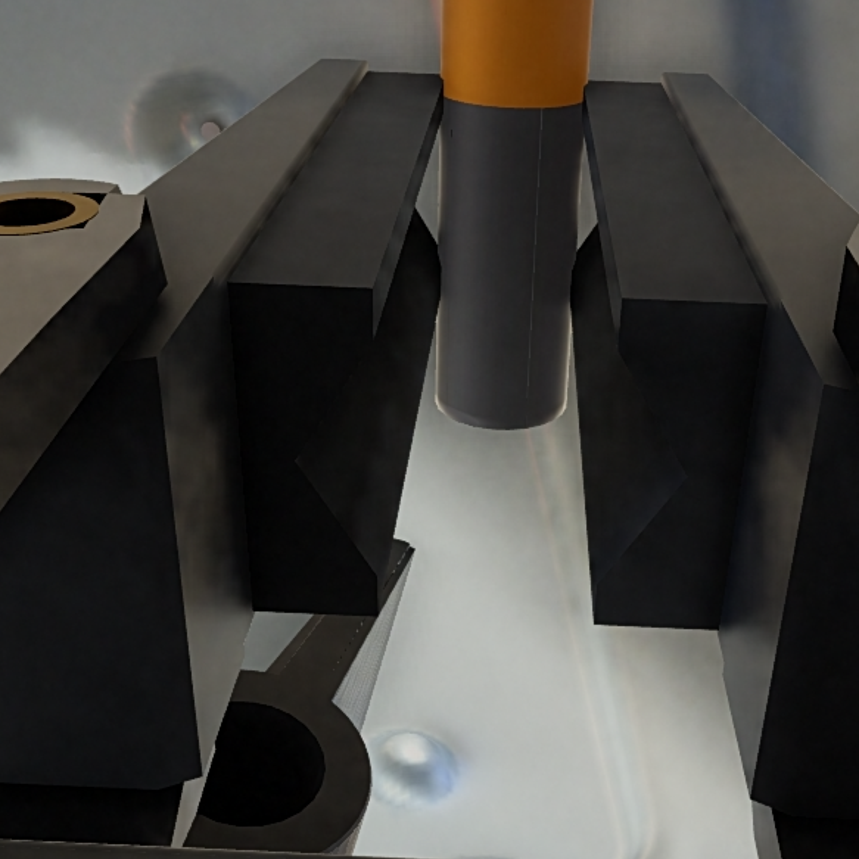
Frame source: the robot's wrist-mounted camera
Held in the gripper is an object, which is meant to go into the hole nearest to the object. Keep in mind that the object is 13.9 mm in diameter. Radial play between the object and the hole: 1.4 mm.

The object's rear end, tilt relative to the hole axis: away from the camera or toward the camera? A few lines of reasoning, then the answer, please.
If it were straight, the object would be seen about 62° from end-on
It's seen about 64° from end-on
Its rear end leans 64 - 62 = 2° away from the camera, so its leading end points toward the camera
Answer: away
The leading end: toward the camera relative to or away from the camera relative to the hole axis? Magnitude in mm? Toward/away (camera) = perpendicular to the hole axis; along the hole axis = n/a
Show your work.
Leading end at (500, 408), hole at (246, 760)
Gap along the axis ≈ 37.1 mm
Pushed straight in, it lands at (419, 664)
Its miss has a component of 135.9 px away from the camera
Scale that way ≈ 6.43 px/mm
Offset = 135.9 / 6.43 = 21.1 mm
Answer: away, 21.1 mm
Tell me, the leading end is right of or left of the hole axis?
right
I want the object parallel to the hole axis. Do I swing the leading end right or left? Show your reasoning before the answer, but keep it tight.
Leading end at (500, 408)
30 mm back along its center line: (512, 127)
If it were straight, that would be at (584, 143)
The difference has a component of 73.7 px left
At about 10.43 px/mm, that's 73.7 / 10.43 = 7.1 mm
Its rear end leans asin(7.1 / 30) = 14° that way, so its leading end points right
Answer: left
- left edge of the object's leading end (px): (435, 404)
